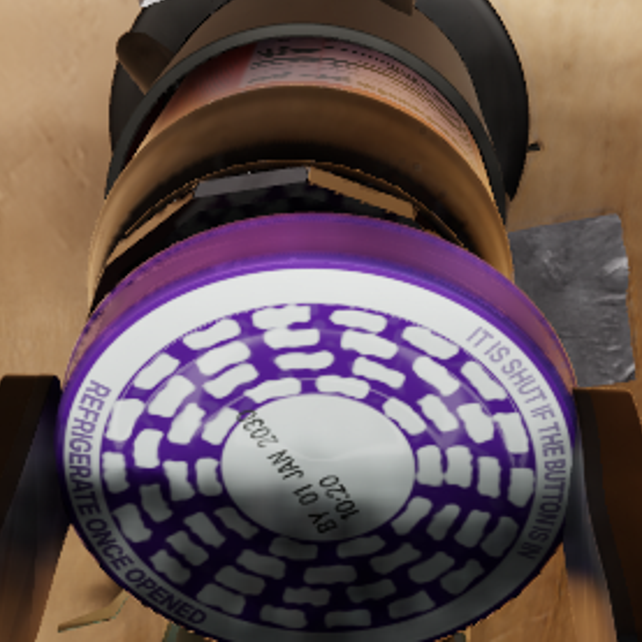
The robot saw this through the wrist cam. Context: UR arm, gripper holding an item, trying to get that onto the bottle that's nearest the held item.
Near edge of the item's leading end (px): (341, 210)
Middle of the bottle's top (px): (286, 384)
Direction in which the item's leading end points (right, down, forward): [0.02, -0.45, 0.89]
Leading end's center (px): (320, 432)
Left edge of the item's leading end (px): (62, 411)
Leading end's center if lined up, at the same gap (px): (280, 431)
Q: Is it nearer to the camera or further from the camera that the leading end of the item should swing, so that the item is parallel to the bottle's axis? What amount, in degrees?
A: Further, 11°
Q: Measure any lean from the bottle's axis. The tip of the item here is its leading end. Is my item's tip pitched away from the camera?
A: No.
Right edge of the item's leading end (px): (576, 453)
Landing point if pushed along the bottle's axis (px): (323, 385)
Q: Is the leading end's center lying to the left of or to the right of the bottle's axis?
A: Right
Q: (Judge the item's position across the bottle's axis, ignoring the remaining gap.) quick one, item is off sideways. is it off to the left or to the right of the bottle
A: to the right
